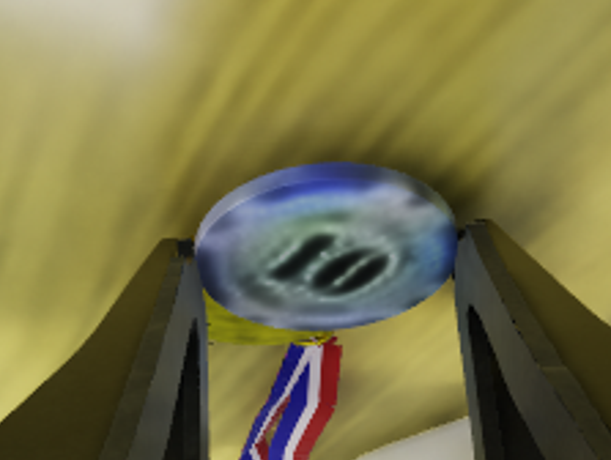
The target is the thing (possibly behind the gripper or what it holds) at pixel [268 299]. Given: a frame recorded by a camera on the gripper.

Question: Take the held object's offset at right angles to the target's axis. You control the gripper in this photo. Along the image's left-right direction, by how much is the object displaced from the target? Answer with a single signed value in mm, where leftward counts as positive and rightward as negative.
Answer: -9.8 mm
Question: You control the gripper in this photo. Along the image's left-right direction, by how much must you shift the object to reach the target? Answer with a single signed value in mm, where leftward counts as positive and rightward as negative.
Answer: +9.8 mm
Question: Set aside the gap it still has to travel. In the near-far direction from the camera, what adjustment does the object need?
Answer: Move it farther from the camera.
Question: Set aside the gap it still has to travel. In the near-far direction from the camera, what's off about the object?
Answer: It's too near the camera.
